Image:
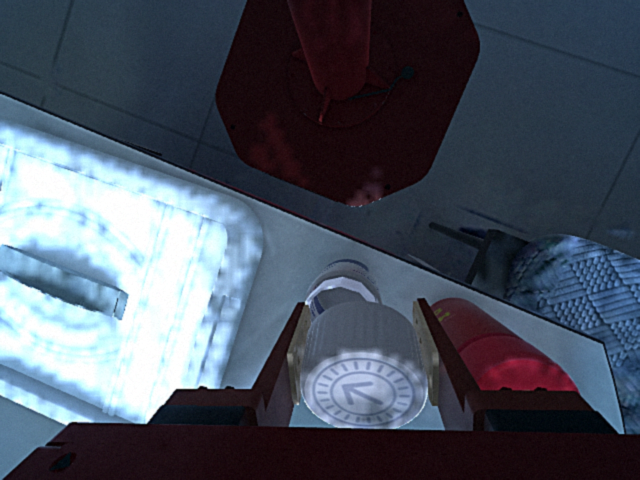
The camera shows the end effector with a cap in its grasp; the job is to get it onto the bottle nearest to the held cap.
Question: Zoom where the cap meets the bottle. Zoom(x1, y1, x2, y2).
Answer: zoom(250, 220, 480, 450)
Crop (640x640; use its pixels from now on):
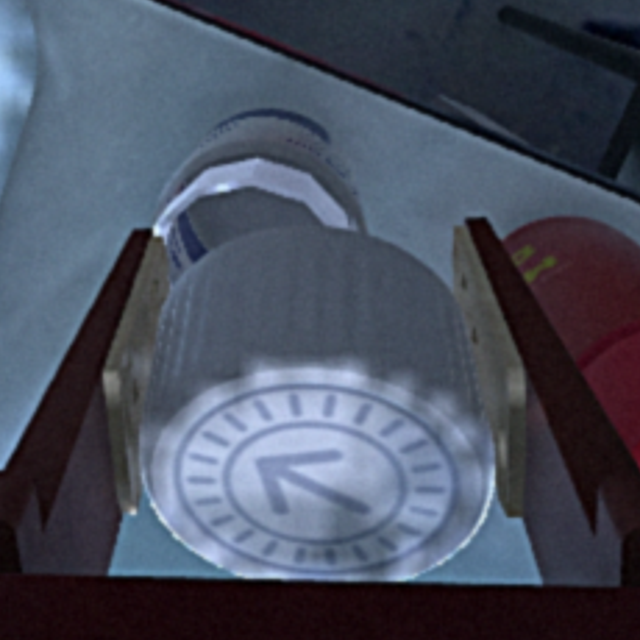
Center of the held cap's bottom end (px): (310, 347)
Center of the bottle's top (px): (248, 289)
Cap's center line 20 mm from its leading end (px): (312, 461)
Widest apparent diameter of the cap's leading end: 311 px
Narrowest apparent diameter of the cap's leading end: 228 px
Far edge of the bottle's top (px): (236, 397)
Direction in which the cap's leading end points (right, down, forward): [0.10, -0.45, 0.89]
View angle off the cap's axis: 45 deg
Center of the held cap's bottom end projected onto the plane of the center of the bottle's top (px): (310, 295)
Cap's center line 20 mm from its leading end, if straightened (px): (310, 407)
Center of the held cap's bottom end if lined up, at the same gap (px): (237, 339)
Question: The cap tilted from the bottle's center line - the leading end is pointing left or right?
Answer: Left
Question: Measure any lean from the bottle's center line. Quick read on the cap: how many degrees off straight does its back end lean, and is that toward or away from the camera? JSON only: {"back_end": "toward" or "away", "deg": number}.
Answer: {"back_end": "away", "deg": 23}
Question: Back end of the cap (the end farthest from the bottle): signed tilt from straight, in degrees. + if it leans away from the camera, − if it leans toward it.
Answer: 23°
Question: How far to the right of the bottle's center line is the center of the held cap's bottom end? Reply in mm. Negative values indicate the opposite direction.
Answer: 11.1
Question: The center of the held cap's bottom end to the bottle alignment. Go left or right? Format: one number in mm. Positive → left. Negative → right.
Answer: 11.1
